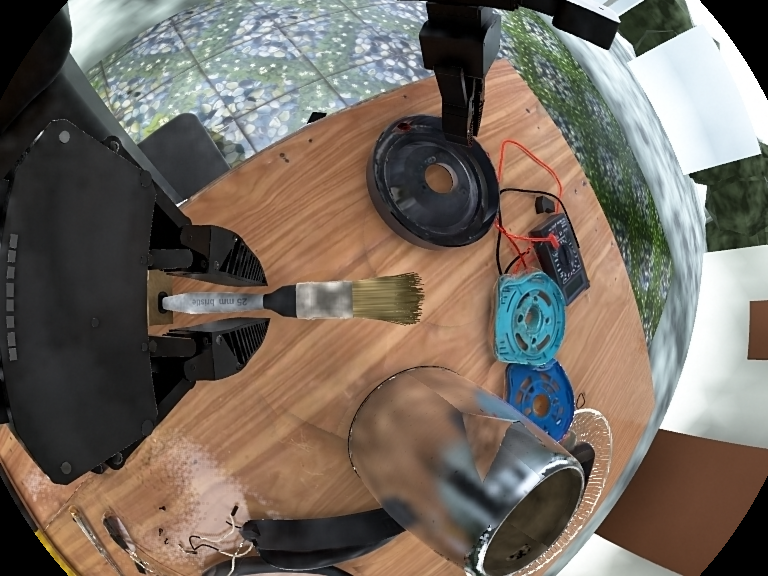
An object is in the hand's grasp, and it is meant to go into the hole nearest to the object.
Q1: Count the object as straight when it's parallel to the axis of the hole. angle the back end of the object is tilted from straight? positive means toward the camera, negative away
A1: -6°
